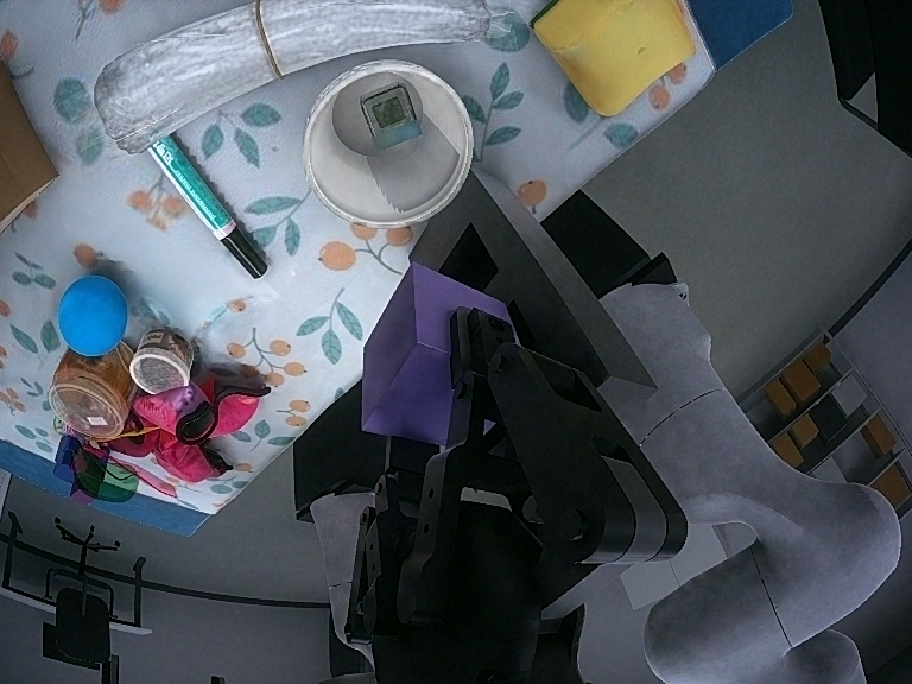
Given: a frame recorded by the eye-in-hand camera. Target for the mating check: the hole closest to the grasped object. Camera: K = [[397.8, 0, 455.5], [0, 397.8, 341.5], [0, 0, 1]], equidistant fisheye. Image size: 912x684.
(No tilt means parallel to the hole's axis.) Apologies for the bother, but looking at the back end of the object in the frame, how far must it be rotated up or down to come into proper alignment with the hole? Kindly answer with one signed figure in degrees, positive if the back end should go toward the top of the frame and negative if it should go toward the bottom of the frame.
-4°
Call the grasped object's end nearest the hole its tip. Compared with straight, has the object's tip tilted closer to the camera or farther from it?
Closer to the camera.
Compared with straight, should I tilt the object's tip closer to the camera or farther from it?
Farther from the camera.
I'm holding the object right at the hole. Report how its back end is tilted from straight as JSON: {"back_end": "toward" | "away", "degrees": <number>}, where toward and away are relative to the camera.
{"back_end": "away", "degrees": 7}
